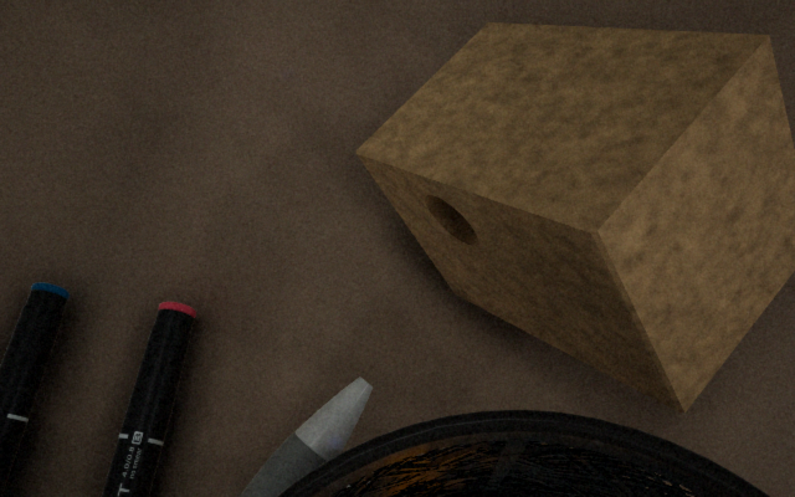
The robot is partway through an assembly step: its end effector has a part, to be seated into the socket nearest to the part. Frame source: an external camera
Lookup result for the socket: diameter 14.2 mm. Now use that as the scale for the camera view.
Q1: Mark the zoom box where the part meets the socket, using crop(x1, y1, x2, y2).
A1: crop(200, 27, 670, 497)
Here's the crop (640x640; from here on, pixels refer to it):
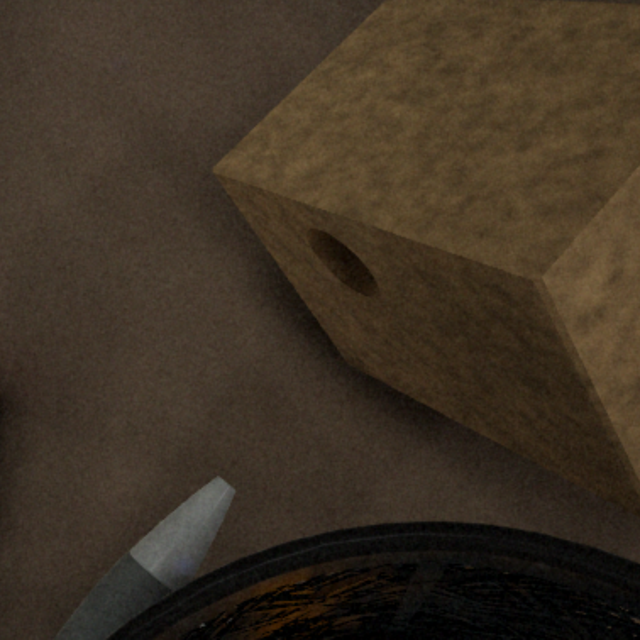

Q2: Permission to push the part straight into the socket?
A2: Not yet. Swing the part's rear end 4 degrees left and 4 degrees closer to the camera, pivoting on its leading end. Shift the part 9.5 mm left. Then guide it straight in.
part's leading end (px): (227, 482)
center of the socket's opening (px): (342, 263)
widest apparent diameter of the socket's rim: 95 px
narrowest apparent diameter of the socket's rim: 30 px
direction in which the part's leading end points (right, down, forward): [0.62, -0.76, 0.16]
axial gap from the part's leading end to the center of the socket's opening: 35.1 mm
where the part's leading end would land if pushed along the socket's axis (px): (388, 307)
